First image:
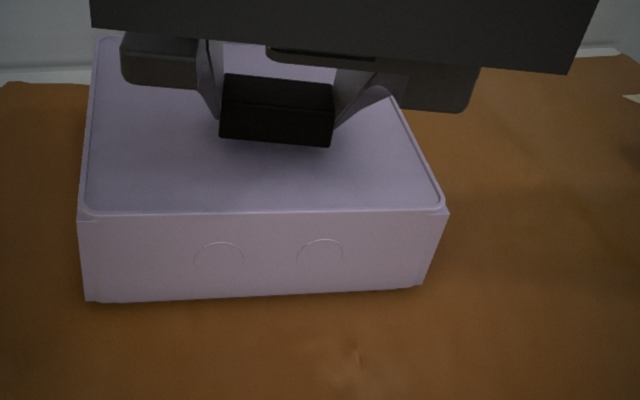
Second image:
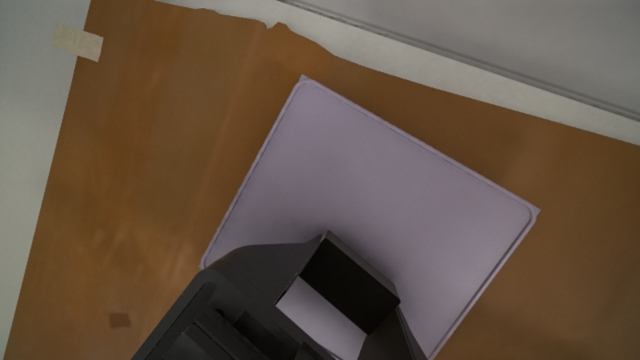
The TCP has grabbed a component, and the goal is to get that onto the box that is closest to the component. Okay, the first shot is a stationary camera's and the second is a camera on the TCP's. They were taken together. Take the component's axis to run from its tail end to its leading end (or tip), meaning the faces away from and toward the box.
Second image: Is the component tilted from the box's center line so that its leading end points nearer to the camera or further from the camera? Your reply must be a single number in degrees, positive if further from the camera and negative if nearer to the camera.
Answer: 1
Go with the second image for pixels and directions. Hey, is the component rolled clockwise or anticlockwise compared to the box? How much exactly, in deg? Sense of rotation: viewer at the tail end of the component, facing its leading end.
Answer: 8° clockwise
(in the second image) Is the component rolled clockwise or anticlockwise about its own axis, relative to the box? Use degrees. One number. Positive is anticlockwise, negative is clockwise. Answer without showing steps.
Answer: -8
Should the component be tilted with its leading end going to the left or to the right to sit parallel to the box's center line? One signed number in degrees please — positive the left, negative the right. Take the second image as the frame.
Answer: 0
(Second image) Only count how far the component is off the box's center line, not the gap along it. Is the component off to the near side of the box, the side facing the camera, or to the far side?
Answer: far
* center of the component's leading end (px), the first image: [274, 128]
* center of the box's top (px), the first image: [255, 114]
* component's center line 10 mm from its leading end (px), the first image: [276, 110]
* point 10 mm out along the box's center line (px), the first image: [257, 96]
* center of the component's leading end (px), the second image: [347, 272]
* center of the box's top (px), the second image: [352, 242]
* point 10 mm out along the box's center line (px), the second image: [352, 248]
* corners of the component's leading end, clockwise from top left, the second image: [328, 228], [396, 284], [367, 315], [301, 260]
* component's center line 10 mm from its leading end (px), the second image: [347, 279]
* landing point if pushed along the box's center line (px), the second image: [347, 269]
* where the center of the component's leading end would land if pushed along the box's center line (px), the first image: [273, 134]
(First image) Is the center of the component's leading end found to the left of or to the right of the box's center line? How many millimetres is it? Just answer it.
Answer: 9.7 mm right
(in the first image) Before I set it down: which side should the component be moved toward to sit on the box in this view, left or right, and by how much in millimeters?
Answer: Left, 9.7 millimeters
